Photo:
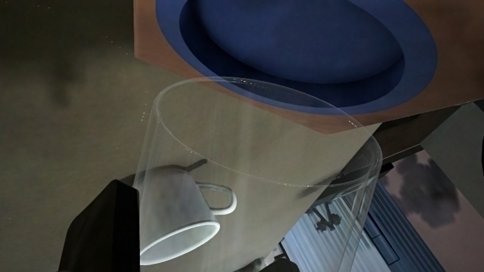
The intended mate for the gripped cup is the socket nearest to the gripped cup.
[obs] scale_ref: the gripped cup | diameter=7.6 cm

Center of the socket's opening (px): [283, 61]
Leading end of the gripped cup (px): [261, 145]
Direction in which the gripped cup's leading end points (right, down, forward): [0.26, -0.88, 0.40]
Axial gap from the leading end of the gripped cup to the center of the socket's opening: 30.6 mm
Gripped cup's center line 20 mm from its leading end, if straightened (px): [244, 202]
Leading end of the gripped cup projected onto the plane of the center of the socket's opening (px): [284, 66]
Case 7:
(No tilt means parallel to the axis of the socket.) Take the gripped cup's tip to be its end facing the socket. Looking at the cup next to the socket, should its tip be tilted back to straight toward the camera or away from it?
Its tip should be tilted back toward the camera.
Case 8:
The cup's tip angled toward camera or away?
away
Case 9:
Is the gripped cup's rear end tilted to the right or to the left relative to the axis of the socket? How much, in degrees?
1° right
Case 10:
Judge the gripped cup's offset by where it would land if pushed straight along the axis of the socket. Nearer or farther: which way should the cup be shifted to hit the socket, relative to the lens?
Nearer
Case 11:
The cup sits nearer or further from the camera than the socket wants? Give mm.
Further, 3.4 mm.
